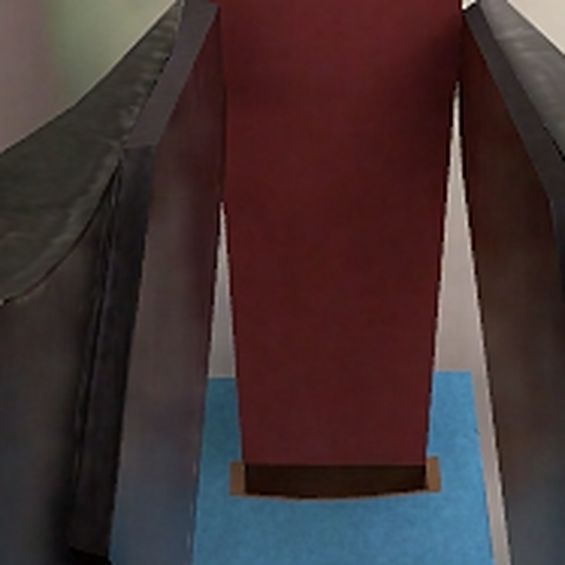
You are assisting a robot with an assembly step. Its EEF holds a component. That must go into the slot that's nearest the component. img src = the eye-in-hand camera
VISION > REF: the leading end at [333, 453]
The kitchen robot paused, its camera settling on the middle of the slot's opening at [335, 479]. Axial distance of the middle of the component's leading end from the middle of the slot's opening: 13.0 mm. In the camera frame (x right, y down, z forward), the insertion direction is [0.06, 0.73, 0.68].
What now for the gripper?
Tilt the component's back end 7 degrees to the near side, pivoting on its leading end. Shift the component 0.21 cm to the far side. Then guide it straight in.
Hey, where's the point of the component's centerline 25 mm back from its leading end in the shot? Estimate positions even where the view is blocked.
[332, 347]
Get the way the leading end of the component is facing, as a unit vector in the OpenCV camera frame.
[0.04, 0.81, 0.59]
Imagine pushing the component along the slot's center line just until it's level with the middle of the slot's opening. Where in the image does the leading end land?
[335, 492]
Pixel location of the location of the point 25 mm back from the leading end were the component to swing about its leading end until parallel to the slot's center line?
[329, 367]
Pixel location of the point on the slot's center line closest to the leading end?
[333, 440]
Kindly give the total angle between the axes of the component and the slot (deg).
7 degrees
